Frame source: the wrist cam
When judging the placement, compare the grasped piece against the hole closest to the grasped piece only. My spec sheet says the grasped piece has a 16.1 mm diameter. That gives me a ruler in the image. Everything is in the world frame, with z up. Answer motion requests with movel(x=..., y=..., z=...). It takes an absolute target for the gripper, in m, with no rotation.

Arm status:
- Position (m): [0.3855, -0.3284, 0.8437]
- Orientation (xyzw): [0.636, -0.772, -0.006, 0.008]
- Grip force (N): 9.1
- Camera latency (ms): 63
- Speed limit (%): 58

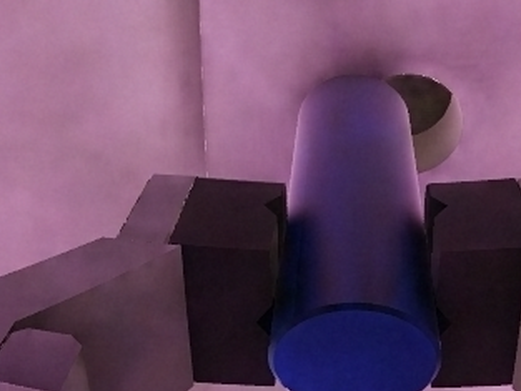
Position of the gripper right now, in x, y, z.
[0.3855, -0.3284, 0.8437]
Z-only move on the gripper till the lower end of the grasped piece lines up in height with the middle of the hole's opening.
movel(x=0.3855, y=-0.3284, z=0.8423)
